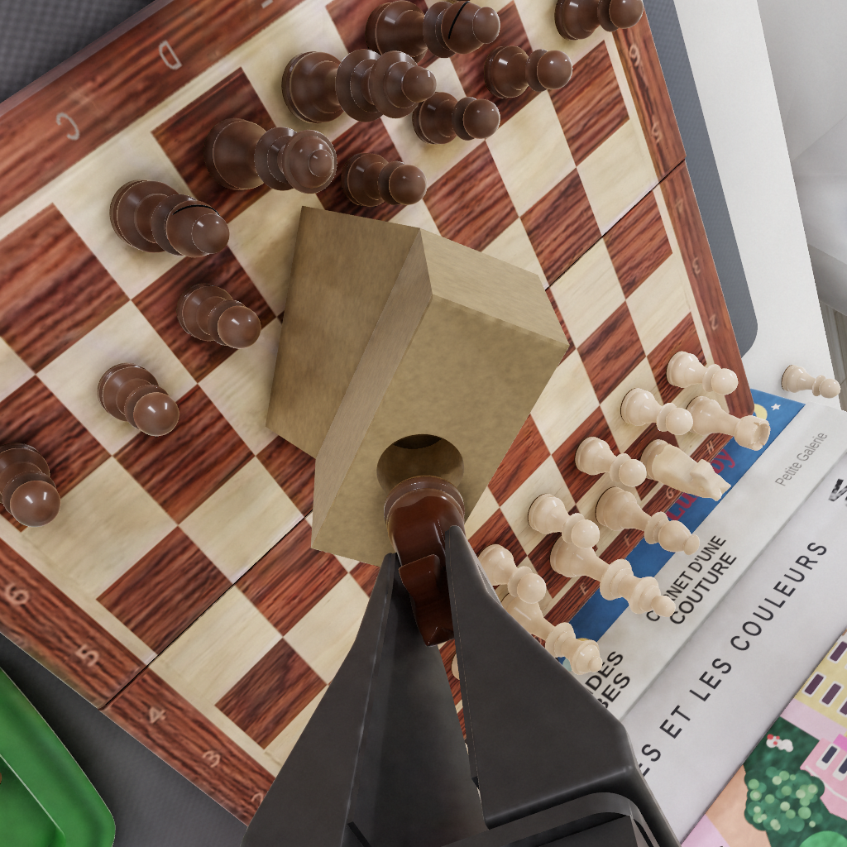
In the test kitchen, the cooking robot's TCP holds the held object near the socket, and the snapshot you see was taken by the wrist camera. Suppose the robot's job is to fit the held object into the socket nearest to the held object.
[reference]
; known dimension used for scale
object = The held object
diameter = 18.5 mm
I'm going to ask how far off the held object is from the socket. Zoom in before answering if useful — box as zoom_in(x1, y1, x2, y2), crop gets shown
zoom_in(290, 360, 620, 690)
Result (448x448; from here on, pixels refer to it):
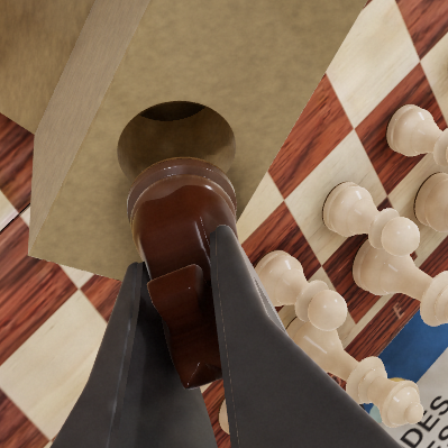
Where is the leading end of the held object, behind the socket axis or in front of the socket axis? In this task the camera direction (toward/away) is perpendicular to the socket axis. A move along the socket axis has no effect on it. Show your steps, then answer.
Leading end at [181, 200], socket at [176, 150]
Gap along the axis ≈ 2.5 mm
Pushed straight in, it lands at [179, 190]
Its miss has a component of 40.8 px away from the viewer
Scale that way ≈ 4.69 px/mm
Offset = 40.8 / 4.69 = 8.7 mm
Answer: behind
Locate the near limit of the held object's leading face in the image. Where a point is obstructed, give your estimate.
[176, 156]
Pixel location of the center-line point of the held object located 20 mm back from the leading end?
[190, 281]
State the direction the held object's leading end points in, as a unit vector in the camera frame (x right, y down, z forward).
[-0.07, -0.55, 0.83]
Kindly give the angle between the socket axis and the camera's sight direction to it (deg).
37
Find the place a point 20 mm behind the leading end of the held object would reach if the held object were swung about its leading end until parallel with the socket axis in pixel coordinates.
[190, 281]
